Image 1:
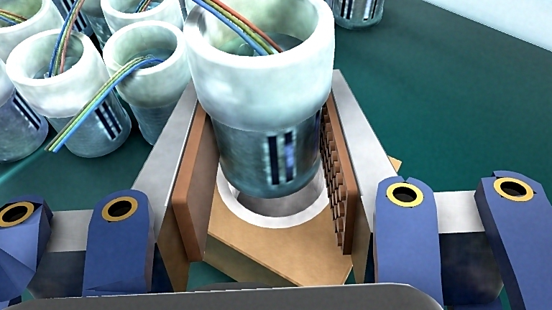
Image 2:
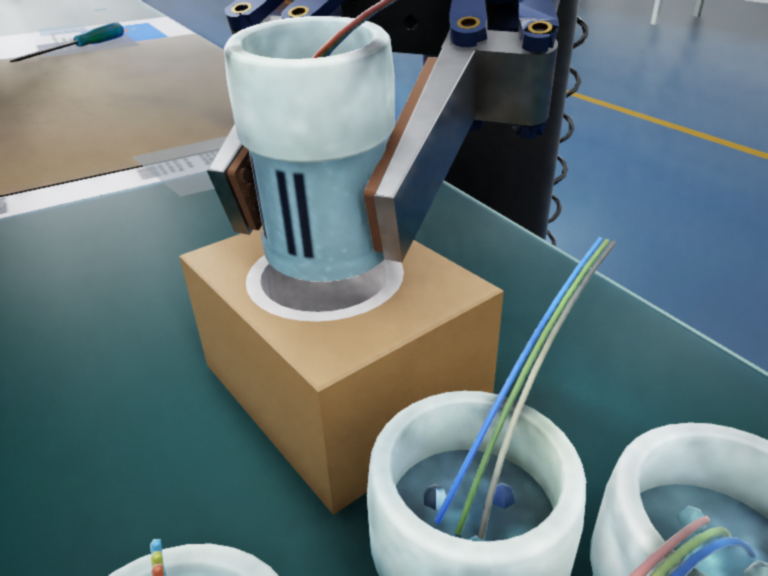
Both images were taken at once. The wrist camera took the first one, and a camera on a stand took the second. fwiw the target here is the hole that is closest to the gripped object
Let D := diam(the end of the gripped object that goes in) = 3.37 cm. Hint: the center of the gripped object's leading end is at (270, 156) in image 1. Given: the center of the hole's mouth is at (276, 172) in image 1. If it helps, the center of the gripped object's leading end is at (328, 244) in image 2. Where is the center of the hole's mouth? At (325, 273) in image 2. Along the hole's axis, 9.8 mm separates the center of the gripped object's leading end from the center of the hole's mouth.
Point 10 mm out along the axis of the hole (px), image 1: (276, 156)
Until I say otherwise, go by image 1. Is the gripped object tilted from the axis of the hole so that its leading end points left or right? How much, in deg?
1.4 deg right
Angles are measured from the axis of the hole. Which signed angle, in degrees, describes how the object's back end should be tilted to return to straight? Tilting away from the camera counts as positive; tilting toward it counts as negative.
-4.0°
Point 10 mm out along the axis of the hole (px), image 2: (322, 242)
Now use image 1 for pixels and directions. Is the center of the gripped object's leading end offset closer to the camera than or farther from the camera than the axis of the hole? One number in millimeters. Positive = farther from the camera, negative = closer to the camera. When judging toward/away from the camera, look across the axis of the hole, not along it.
0
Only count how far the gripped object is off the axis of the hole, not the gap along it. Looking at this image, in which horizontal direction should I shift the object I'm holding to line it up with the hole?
To the right.
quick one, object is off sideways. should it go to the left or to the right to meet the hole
to the right
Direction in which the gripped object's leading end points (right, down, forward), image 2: [0.03, 0.78, 0.62]
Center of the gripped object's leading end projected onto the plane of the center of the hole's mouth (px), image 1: (271, 171)
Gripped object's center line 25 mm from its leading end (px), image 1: (265, 103)
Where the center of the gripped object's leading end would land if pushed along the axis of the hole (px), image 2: (331, 275)
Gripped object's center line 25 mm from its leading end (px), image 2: (319, 157)
